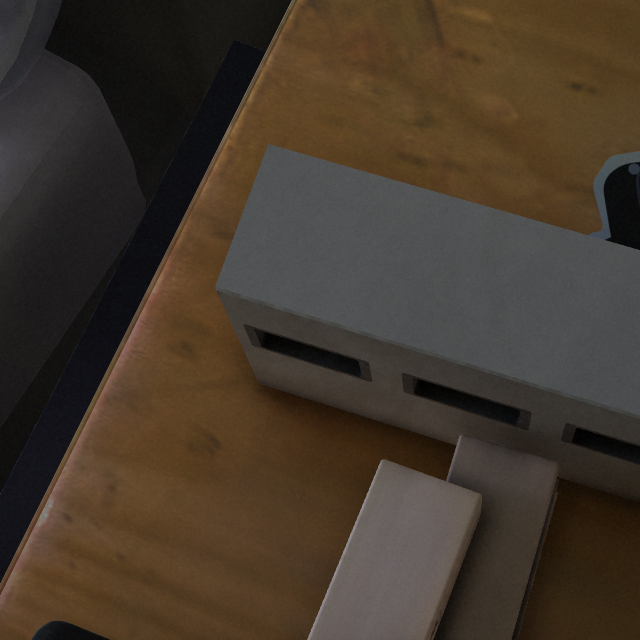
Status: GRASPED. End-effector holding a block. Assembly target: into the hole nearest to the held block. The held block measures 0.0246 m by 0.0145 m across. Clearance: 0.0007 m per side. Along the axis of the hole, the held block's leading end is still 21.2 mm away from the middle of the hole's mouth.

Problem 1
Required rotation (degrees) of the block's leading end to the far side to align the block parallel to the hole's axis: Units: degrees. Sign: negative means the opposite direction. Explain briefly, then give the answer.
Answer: If it were straight, the block would be seen about 80° from end-on
It's seen about 72° from end-on
Its tail end leans 80 - 72 = 8° to the near side, so its leading end points to the far side
So: -8

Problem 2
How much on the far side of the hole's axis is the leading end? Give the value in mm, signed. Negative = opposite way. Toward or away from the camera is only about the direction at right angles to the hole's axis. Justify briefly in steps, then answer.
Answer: Leading end at (432, 485), hole at (465, 401)
Gap along the axis ≈ 21.2 mm
Pushed straight in, it lands at (459, 400)
Its miss has a component of 1.1 px to the far side
Scale that way ≈ 0.99 px/mm
Offset = 1.1 / 0.99 = 1.1 mm
So: +1.1

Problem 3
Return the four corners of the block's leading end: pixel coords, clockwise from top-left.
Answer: (381, 457), (483, 493), (481, 513), (383, 478)

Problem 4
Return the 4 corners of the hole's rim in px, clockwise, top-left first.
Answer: (412, 377), (520, 410), (517, 426), (413, 393)

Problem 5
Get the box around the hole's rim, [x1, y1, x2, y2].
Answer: [412, 377, 520, 426]

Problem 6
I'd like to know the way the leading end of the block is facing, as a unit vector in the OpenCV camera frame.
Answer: [0.38, -0.85, 0.37]

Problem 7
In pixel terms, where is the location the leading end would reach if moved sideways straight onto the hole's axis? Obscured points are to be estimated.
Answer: (438, 486)
